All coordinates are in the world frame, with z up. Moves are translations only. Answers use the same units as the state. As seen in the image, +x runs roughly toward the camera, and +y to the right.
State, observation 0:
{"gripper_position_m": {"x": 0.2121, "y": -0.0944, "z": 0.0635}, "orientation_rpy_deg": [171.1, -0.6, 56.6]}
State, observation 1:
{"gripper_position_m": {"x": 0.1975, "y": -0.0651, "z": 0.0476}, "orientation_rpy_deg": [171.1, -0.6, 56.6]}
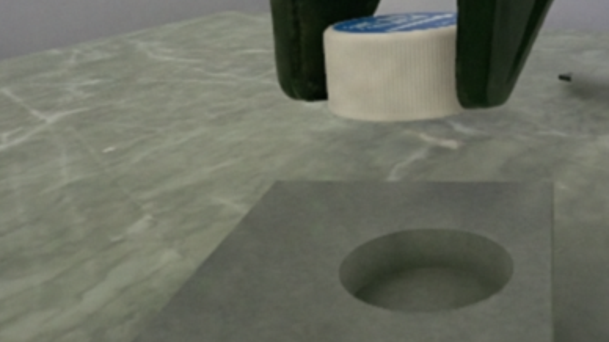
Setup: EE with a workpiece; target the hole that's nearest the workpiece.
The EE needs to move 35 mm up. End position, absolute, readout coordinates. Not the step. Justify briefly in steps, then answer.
Now at {"x": 0.1975, "y": -0.0651, "z": 0.0476}
Move by {"x": 0.0000, "y": 0.0000, "z": 0.0350}
x: 0.1975 + 0.0000 = 0.1975
y: -0.0651 + 0.0000 = -0.0651
z: 0.0476 + 0.0350 = 0.0826
=> {"x": 0.1975, "y": -0.0651, "z": 0.0826}
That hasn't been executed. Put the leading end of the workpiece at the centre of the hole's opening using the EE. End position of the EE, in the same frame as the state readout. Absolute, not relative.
{"x": 0.2154, "y": -0.0655, "z": 0.0218}
